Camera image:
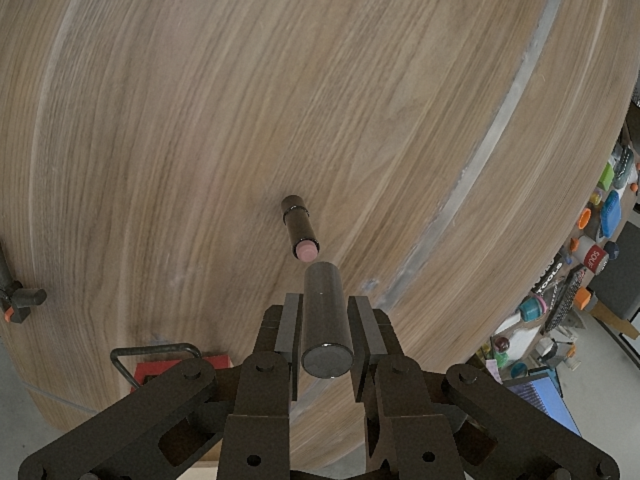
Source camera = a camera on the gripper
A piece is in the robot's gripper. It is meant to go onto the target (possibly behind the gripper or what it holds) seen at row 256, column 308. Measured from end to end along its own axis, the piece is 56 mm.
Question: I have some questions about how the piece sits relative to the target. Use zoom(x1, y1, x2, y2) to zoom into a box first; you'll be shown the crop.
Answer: zoom(280, 220, 390, 330)
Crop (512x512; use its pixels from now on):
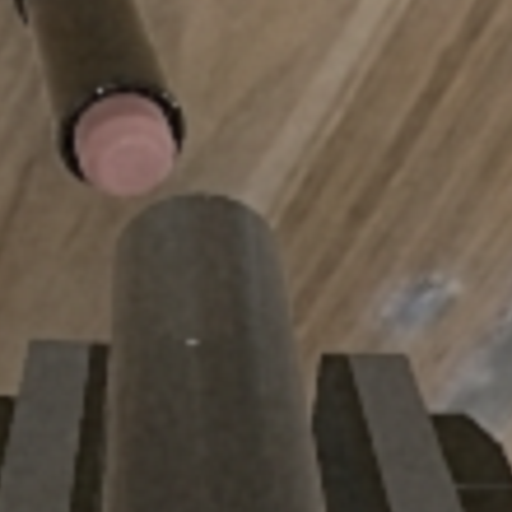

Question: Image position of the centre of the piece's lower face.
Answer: (197, 269)

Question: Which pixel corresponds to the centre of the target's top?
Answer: (132, 168)

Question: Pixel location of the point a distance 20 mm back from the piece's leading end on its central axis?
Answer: (203, 378)

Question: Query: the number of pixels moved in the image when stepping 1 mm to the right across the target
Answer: 8.5

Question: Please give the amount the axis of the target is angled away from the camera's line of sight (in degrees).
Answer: 35°

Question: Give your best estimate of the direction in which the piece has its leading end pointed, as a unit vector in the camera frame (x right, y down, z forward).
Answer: [-0.03, -0.39, 0.92]

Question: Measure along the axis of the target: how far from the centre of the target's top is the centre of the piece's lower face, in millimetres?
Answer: 20 mm

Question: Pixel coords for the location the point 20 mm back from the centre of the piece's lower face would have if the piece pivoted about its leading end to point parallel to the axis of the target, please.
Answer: (242, 397)

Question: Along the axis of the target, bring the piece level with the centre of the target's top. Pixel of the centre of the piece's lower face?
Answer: (161, 167)

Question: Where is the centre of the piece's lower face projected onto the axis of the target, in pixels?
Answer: (164, 271)

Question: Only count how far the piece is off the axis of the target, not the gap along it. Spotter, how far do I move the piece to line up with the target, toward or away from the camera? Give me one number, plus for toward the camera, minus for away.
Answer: +1 mm

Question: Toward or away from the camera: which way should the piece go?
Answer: Toward the camera

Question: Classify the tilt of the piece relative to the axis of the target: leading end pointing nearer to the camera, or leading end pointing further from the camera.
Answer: further

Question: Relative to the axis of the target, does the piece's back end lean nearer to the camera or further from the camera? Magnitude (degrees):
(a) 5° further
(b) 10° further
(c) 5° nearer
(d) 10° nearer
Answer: d

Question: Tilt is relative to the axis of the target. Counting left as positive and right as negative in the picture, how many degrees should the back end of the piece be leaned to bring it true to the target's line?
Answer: -8°

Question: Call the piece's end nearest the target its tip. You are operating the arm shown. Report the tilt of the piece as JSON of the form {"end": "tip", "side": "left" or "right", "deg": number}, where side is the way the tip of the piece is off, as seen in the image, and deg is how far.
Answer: {"end": "tip", "side": "right", "deg": 8}
